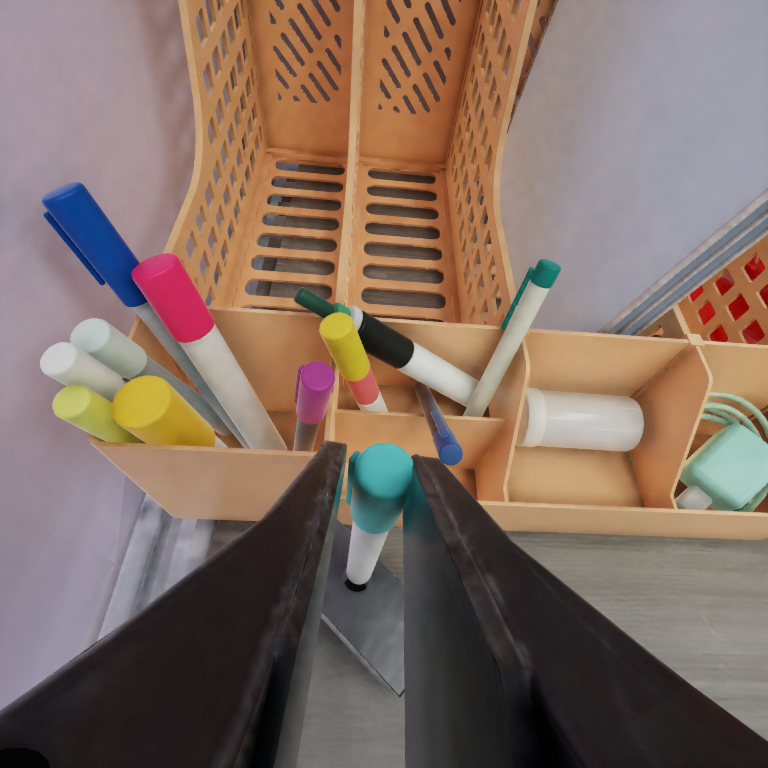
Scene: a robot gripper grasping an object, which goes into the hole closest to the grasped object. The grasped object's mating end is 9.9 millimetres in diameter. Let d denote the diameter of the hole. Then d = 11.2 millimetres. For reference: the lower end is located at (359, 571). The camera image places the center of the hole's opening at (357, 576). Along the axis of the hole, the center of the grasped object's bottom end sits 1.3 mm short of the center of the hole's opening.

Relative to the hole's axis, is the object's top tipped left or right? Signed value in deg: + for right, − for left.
0.2

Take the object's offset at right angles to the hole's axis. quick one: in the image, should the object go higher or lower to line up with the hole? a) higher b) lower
b

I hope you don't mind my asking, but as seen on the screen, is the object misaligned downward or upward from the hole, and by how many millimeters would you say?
Upward, 1.6 mm

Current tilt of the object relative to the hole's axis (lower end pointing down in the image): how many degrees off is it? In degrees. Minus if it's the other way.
0.6

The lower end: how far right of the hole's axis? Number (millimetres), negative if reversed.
0.5

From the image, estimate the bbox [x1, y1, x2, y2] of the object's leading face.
[346, 558, 371, 585]

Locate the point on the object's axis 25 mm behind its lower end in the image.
(362, 558)

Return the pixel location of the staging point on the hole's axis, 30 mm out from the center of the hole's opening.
(361, 561)

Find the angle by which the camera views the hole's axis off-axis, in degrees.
8.9

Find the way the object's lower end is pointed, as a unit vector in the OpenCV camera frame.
[-0.10, 0.54, 0.84]

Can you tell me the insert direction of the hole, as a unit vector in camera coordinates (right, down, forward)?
[-0.09, 0.53, 0.84]

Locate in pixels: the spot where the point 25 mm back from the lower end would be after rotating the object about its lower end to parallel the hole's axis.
(362, 558)

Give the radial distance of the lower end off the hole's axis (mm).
1.7
